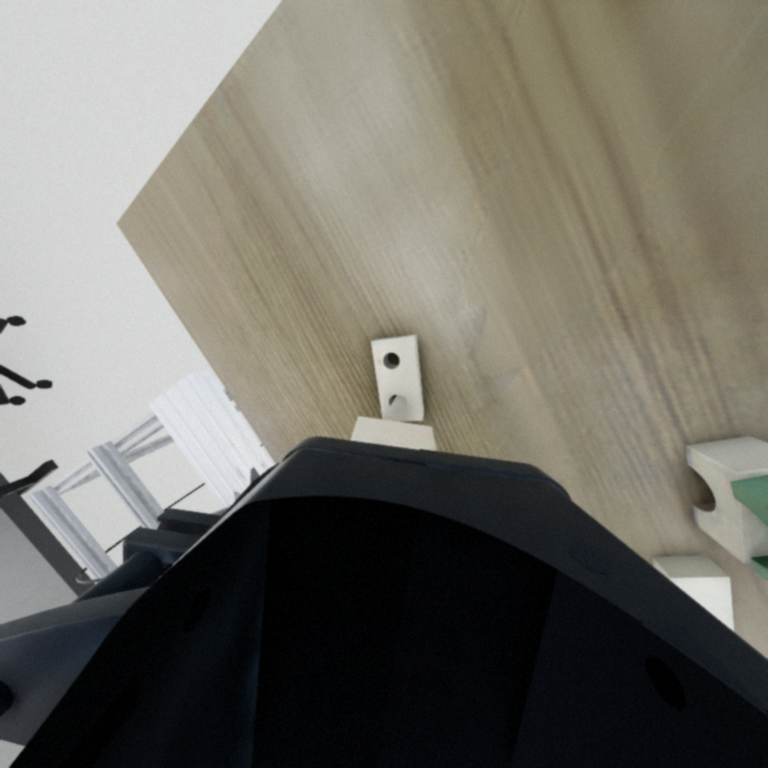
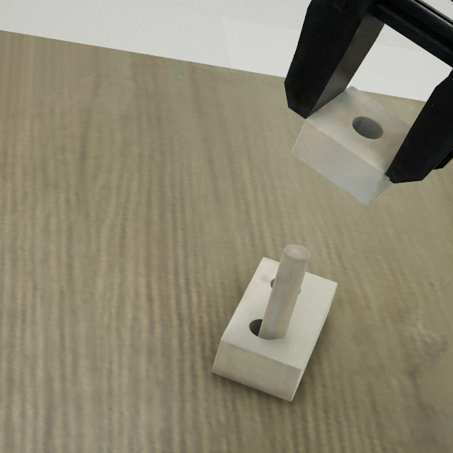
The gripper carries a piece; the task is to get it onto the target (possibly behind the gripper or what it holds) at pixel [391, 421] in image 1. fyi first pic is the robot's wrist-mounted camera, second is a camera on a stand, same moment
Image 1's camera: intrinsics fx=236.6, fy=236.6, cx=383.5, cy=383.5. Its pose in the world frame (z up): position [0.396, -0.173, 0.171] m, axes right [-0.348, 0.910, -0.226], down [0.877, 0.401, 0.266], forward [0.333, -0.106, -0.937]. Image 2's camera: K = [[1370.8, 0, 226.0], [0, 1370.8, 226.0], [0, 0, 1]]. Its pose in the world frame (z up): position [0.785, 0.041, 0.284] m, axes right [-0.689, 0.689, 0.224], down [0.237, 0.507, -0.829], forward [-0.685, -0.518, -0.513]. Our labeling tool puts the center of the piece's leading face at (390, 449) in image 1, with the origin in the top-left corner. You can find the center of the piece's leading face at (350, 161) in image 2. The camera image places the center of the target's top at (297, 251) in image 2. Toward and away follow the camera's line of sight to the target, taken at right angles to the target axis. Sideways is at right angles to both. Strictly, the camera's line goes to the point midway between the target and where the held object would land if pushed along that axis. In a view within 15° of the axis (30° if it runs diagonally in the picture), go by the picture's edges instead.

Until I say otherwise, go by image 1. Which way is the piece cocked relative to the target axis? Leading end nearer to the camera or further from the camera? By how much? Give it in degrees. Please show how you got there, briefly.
Leading end at (390, 449)
10 mm back along its center line: (389, 466)
If it were straight, that would be at (385, 463)
The difference has a component of 1.8 px further from the camera
At about 2.21 px/mm, that's 1.8 / 2.21 = 0.8 mm
Its tail end leans asin(0.8 / 10) = 5° that way, so its leading end points nearer to the camera
=> Nearer, 5°
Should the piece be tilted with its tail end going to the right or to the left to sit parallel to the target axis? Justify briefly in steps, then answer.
Leading end at (390, 449)
10 mm back along its center line: (389, 466)
If it were straight, that would be at (385, 463)
The difference has a component of 5.1 px to the right
At about 2.66 px/mm, that's 5.1 / 2.66 = 1.9 mm
Its tail end leans asin(1.9 / 10) = 11° that way, so its leading end points to the left
=> Left
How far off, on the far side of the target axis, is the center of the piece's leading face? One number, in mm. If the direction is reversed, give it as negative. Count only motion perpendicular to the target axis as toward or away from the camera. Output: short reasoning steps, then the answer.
Image 1: leading end at (390, 449), target at (391, 421)
Image 2: leading end at (350, 161), target at (297, 251)
Let g be the gap along the axis, d the offset away from image 1's camera, and s the offset to the right in image 1
s ≈ 5.1 mm
In image 1 it looks 10.5 mm out along the axis: 0.46 g + 0.89 d - 0.04 s = 10.5
In image 2 it looks 32.3 mm out along the axis: 0.86 g - 0.43 d - 0.28 s = 32.3
Solving: g = 35.9 mm, d = -6.6 mm
=> -6.6
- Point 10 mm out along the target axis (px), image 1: (387, 429)
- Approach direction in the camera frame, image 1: [0.23, -0.27, 0.94]
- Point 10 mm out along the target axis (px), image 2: (305, 226)
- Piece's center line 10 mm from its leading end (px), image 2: (361, 139)
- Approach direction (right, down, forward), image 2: [-0.22, 0.83, 0.51]
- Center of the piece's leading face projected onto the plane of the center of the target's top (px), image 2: (321, 254)
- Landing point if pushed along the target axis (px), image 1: (403, 415)
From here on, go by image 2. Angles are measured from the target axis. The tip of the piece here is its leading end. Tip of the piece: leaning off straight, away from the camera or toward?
Away
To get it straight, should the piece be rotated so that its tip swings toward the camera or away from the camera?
Toward the camera
